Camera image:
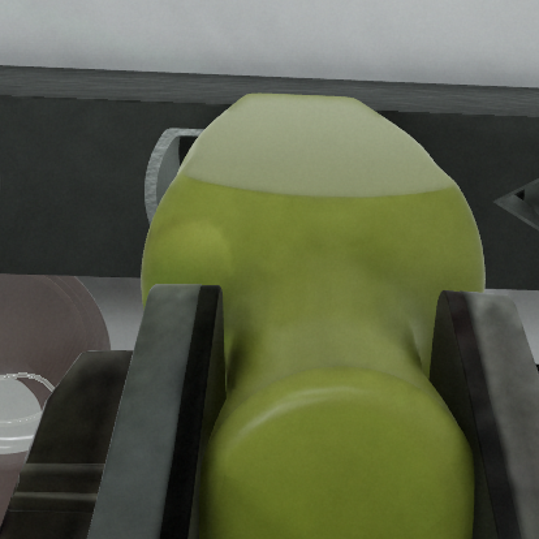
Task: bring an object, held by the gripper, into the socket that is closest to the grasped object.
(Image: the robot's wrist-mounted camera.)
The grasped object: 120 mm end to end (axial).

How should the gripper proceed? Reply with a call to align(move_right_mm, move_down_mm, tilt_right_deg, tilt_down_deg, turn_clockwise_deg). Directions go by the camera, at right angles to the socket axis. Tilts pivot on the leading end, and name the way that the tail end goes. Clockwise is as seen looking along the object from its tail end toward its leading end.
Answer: align(-11.4, 12.2, 0, 0, 0)
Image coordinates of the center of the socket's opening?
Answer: [249, 192]
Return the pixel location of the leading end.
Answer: [299, 142]
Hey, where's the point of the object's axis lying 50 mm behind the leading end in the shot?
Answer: [307, 212]
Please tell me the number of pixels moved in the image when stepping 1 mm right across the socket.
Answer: 4.3
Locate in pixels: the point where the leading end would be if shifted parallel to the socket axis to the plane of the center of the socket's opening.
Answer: [298, 140]
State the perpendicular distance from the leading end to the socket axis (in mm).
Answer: 16.7 mm
